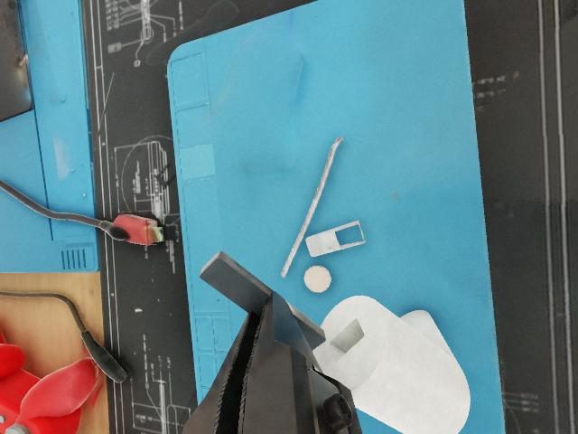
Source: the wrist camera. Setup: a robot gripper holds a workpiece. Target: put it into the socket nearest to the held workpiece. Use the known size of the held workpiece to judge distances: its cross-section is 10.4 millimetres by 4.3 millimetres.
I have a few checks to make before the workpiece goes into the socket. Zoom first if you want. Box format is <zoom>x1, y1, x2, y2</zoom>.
<zoom>210, 240, 400, 430</zoom>
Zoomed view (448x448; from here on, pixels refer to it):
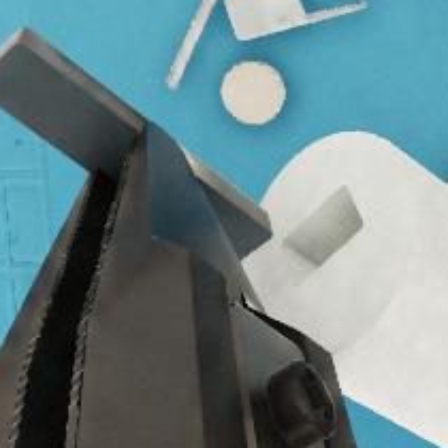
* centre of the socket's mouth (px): (320, 234)
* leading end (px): (249, 243)
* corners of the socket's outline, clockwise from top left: (280, 242), (345, 182), (365, 225), (294, 289)
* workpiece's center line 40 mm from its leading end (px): (51, 96)
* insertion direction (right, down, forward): [0.76, 0.58, 0.30]
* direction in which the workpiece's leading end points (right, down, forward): [0.69, 0.64, 0.33]
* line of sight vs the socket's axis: 49.8 degrees
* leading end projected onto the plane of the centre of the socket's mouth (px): (283, 264)
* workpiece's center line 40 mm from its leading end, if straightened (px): (34, 112)
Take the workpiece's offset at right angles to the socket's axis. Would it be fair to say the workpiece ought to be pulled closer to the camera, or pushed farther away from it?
pulled
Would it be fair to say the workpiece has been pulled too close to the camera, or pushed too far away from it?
pushed
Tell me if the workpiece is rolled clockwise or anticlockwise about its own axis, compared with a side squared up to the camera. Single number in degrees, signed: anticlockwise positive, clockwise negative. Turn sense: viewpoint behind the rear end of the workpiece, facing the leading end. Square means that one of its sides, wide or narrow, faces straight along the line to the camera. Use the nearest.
-33.7
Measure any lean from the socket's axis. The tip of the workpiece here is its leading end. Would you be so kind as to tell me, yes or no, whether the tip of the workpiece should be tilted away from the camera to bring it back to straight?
No
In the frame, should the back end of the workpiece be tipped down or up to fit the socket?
down
